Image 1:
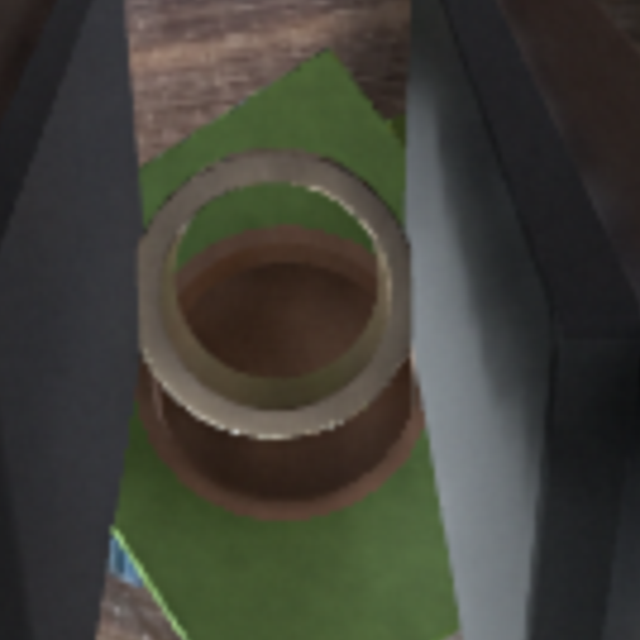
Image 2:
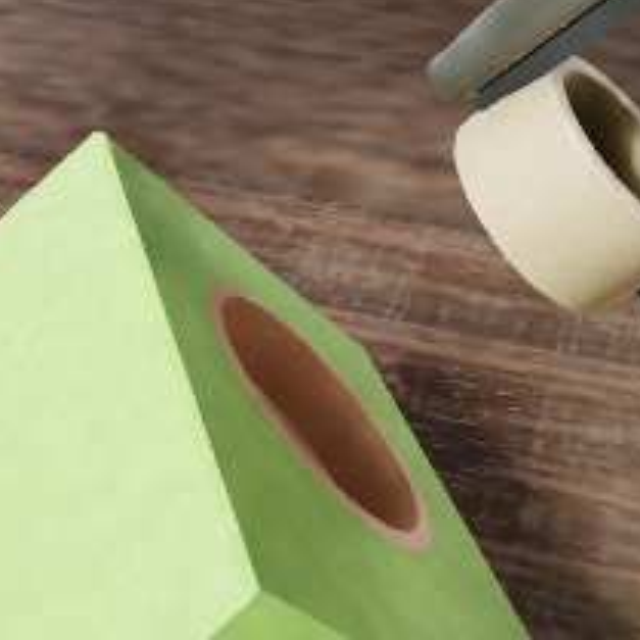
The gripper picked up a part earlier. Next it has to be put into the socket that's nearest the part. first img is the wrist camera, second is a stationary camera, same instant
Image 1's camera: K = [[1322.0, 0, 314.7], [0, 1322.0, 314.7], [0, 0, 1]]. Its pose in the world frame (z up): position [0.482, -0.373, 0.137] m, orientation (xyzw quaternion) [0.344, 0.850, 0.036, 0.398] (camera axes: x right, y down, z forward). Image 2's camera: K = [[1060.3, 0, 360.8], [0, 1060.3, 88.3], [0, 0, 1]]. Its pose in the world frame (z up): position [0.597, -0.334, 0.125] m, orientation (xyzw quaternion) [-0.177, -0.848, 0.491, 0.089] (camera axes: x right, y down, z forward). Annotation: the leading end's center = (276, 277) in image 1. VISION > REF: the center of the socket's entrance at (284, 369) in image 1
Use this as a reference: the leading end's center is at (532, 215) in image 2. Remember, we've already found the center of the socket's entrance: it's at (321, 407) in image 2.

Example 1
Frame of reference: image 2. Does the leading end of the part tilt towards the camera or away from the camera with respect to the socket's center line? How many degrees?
Away, 23 deg
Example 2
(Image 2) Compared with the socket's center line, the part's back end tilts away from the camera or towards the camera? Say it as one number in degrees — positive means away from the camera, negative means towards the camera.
-23
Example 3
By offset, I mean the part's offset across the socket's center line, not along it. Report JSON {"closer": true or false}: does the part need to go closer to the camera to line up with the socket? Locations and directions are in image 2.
{"closer": true}
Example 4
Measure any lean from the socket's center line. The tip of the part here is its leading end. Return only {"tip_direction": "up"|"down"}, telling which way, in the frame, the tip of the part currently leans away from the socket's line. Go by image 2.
{"tip_direction": "up"}
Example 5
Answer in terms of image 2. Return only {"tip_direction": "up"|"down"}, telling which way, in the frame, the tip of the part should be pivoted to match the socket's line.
{"tip_direction": "down"}
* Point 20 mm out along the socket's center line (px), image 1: (276, 315)
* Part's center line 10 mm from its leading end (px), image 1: (275, 295)
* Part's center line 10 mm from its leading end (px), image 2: (620, 152)
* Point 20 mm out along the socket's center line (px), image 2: (488, 257)
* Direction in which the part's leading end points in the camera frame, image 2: [-0.68, 0.60, 0.43]
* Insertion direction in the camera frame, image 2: [-0.74, 0.67, 0.02]
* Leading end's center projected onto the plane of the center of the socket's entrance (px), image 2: (323, 403)
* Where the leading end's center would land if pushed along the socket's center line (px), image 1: (286, 353)
